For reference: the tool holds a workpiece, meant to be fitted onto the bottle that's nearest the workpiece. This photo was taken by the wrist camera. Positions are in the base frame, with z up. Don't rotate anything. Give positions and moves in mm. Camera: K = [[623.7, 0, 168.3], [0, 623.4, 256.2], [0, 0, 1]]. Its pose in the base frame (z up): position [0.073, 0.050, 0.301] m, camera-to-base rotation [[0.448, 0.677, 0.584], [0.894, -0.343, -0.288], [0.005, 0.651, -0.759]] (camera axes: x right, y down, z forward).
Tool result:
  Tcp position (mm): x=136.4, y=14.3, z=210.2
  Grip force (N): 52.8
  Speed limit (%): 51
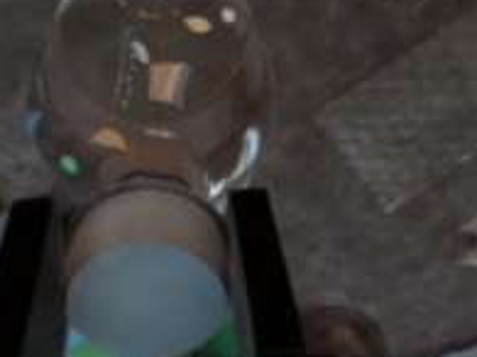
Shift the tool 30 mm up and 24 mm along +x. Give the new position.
x=160.4, y=14.3, z=240.2
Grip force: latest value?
52.8 N
